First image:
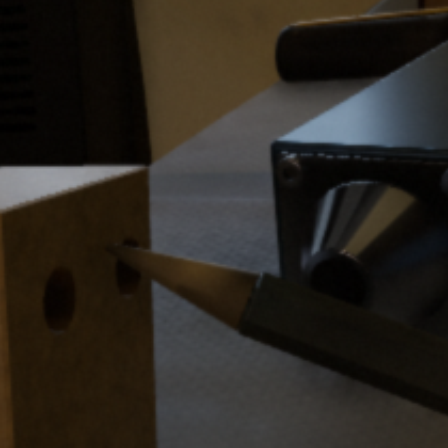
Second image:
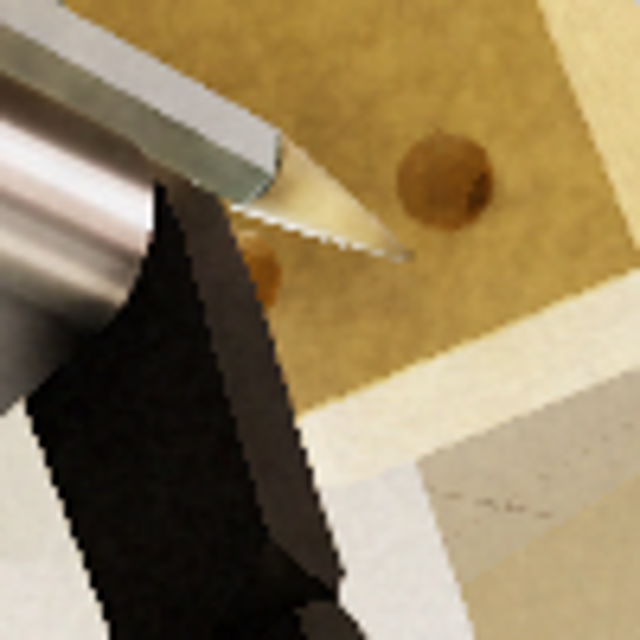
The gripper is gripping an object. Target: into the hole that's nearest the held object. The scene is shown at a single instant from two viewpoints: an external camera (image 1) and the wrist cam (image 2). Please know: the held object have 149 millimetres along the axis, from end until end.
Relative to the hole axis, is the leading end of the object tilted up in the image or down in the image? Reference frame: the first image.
Up
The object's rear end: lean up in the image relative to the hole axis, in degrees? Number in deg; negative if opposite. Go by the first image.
-18
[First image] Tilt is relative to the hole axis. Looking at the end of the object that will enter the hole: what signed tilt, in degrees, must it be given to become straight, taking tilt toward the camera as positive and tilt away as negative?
-17°
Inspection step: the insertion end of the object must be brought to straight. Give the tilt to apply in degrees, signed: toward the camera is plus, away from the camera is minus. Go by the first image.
-17°
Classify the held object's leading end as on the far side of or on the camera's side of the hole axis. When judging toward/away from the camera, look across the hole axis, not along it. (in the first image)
Far side
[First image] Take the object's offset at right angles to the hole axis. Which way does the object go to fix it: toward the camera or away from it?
Toward the camera, 1.5 mm.
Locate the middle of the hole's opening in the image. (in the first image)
(60, 300)
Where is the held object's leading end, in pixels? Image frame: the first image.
(106, 246)
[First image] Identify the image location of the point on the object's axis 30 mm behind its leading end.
(381, 351)
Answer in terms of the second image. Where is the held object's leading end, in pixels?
(409, 258)
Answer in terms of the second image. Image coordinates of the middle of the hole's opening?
(444, 182)
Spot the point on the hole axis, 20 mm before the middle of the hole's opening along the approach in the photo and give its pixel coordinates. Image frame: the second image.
(315, 131)
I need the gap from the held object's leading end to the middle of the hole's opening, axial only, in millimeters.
4.6 mm
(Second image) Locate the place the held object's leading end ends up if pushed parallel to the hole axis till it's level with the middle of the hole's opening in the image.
(438, 268)
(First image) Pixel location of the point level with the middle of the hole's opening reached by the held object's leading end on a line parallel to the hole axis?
(69, 244)
